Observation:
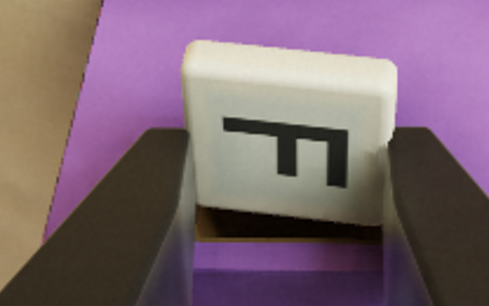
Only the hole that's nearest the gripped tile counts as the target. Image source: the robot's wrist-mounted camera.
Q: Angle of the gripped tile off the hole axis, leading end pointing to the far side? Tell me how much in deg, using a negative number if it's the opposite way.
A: -3
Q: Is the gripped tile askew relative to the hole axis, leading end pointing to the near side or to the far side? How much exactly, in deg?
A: Near side, 3°
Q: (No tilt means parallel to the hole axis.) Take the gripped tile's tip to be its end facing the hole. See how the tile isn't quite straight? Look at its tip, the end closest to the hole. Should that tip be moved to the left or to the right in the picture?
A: Right
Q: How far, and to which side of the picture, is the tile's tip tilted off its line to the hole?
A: 13° to the left
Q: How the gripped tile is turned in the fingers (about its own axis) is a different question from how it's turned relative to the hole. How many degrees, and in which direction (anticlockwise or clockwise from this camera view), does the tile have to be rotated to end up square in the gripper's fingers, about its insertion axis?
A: 9°, anticlockwise
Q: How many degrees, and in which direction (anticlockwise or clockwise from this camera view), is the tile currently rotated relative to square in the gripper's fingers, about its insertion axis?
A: 9°, clockwise
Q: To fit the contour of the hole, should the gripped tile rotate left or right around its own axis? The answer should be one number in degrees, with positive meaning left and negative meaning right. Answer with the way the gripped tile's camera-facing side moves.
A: 0
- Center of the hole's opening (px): [294, 216]
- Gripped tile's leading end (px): [290, 203]
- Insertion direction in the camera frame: [0.21, 0.54, 0.82]
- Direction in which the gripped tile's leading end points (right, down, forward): [0.01, 0.65, 0.76]
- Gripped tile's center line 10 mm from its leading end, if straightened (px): [267, 142]
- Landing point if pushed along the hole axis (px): [296, 220]
